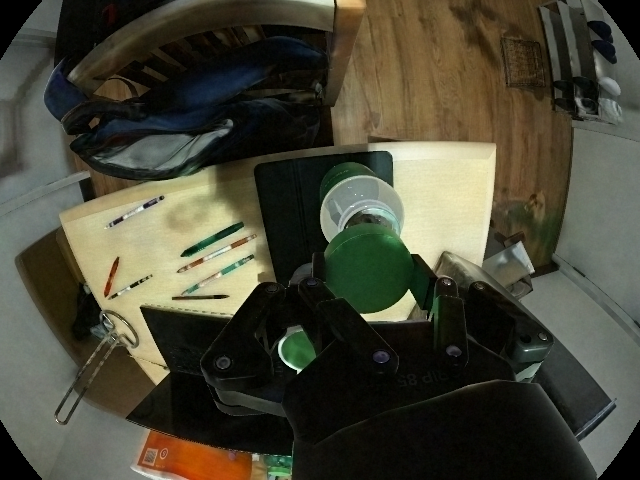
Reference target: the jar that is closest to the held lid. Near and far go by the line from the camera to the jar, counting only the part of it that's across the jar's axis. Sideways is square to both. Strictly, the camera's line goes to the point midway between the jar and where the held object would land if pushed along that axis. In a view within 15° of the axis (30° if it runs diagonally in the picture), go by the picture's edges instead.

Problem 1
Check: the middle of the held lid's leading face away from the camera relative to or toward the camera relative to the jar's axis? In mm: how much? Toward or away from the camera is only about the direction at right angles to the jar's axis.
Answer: Away, 1.2 mm
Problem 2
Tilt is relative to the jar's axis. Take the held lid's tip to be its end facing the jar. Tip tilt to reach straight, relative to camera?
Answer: 4° toward the camera.
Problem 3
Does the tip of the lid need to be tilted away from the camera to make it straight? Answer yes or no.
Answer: no
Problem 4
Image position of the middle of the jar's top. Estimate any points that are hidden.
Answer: (372, 236)
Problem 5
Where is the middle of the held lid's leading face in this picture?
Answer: (365, 264)
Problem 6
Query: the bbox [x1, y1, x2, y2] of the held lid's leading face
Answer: [322, 222, 407, 300]
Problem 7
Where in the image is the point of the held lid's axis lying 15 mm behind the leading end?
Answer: (369, 275)
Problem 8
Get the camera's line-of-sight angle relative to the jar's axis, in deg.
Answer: 27°
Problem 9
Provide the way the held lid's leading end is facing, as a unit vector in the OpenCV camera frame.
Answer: [0.01, -0.37, 0.93]
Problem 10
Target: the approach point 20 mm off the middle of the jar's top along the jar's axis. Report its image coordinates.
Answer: (377, 247)
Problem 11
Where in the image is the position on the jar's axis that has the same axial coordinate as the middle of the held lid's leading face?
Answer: (381, 256)
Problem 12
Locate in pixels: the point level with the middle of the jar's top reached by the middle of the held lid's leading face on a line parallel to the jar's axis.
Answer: (358, 243)
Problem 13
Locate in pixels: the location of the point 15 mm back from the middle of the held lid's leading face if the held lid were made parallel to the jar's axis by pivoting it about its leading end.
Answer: (369, 276)
